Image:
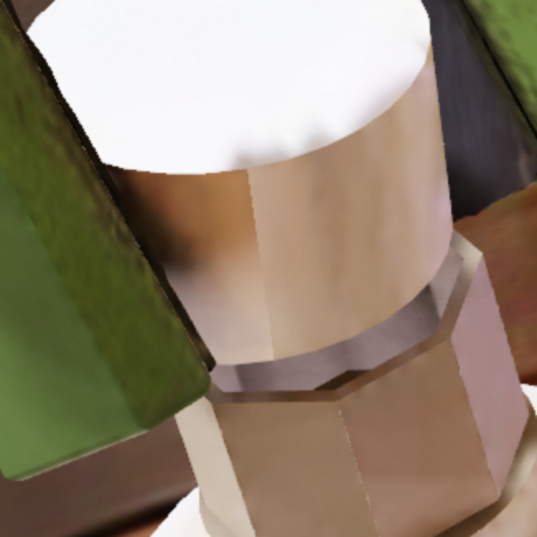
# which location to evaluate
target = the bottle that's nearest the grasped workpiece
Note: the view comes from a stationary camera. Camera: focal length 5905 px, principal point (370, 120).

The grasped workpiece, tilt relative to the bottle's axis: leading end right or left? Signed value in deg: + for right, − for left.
-8
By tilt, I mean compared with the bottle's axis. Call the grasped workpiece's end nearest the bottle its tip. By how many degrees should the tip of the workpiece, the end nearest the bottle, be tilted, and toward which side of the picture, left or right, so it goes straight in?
8° to the right
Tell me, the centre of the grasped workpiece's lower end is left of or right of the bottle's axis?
left
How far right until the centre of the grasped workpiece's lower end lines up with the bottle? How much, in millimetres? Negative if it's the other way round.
3.9
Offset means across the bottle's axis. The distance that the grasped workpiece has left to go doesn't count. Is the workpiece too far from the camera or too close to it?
Too far from the camera, by 1.6 mm.
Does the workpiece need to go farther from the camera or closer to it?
Closer to the camera, by 1.6 mm.
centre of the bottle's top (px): (316, 297)
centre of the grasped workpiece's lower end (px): (248, 241)
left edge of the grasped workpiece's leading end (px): (46, 281)
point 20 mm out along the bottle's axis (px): (254, 101)
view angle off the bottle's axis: 54°
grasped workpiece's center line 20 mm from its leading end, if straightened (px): (183, 43)
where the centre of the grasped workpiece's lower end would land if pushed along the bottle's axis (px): (267, 300)
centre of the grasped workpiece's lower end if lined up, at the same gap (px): (297, 237)
